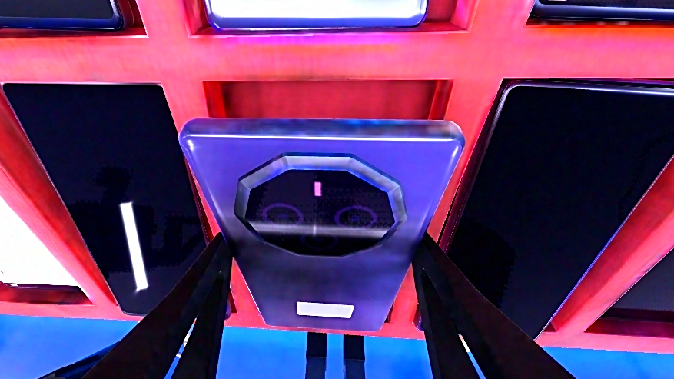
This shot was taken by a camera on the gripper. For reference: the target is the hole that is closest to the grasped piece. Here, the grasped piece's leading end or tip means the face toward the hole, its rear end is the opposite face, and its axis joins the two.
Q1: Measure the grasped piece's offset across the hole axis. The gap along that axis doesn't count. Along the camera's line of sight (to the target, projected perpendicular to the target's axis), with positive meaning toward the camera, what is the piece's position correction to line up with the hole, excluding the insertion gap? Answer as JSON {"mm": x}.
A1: {"mm": -2.3}

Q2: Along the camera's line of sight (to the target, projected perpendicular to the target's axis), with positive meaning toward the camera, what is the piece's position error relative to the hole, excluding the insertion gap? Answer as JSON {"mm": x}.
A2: {"mm": 2.3}

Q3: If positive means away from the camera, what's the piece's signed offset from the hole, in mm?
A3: -2.3 mm

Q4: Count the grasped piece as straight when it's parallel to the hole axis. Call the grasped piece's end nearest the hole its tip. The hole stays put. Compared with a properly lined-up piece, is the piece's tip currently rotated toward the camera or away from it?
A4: The tip is rotated 10.5° toward the camera.

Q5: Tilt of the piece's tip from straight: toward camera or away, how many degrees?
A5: Toward, 10.5°

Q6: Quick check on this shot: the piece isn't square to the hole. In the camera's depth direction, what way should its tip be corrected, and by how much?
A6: Away from the camera, 10.5°
